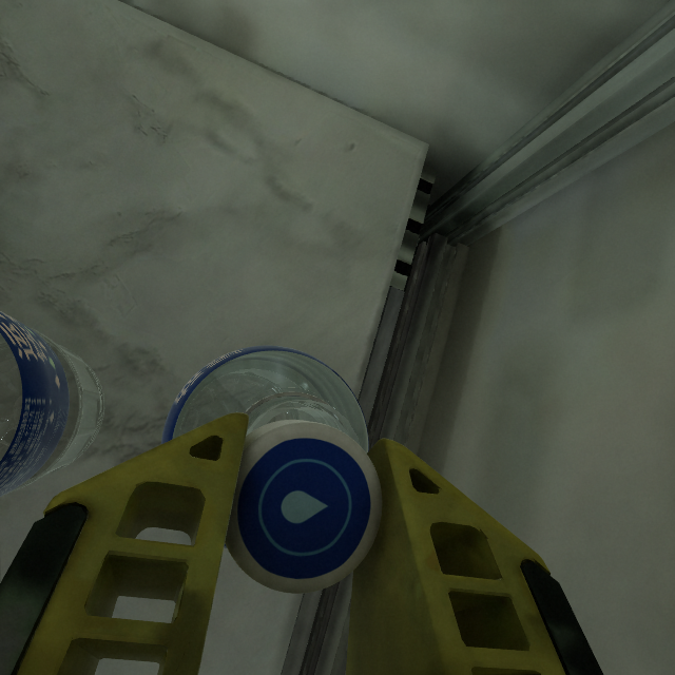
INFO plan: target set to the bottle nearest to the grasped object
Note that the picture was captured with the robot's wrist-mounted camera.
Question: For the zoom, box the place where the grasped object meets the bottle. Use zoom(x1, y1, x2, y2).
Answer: zoom(120, 340, 410, 630)
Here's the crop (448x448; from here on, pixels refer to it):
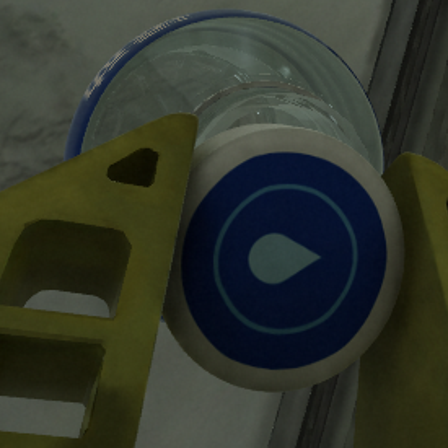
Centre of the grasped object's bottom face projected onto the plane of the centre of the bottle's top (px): (261, 237)
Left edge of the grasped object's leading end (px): (146, 244)
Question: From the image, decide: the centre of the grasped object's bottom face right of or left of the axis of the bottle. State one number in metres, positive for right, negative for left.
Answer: -0.0032
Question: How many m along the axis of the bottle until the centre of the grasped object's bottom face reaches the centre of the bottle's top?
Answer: Hard to tell when looking along the axis: roughly 0.0000 to 0.0080 m. A side view would help.
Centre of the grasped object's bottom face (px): (263, 239)
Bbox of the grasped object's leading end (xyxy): [146, 123, 372, 360]
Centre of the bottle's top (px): (284, 187)
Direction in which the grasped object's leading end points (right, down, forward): [-0.26, 0.14, 0.95]
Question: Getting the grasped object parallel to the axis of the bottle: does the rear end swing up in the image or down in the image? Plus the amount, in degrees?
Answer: 0°
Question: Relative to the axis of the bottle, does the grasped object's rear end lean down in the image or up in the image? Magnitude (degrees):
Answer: 0°
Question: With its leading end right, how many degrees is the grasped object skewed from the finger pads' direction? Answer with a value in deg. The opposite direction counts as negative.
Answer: -1
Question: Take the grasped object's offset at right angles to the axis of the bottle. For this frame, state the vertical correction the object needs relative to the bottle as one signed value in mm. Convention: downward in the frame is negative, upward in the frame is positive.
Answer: +6.6 mm
